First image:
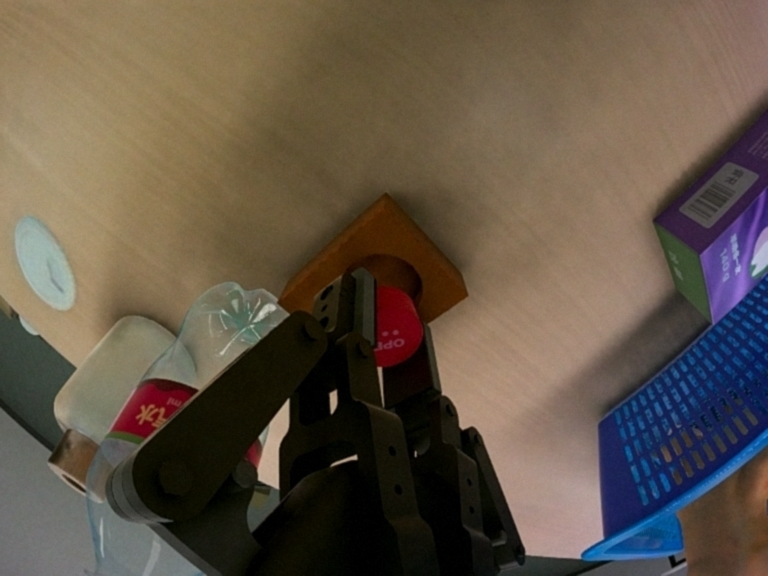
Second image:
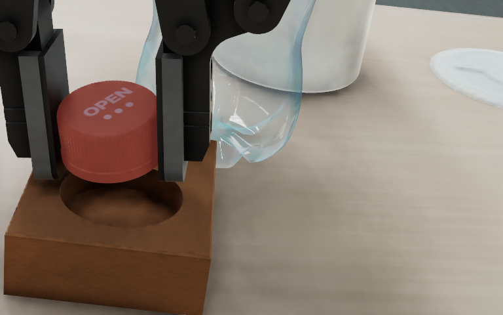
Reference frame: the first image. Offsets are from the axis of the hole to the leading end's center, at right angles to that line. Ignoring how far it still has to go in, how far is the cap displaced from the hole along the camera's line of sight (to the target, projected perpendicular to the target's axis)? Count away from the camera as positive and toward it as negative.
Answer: +5.2 mm
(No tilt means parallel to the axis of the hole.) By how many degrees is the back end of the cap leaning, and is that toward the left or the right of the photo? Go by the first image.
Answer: 13°, toward the right.
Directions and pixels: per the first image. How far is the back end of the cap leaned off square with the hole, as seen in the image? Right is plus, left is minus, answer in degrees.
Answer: 13°
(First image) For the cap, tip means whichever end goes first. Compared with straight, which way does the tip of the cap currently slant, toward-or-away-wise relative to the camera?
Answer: Away from the camera
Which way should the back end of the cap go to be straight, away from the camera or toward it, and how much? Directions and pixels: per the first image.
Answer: Away from the camera, 2 degrees.
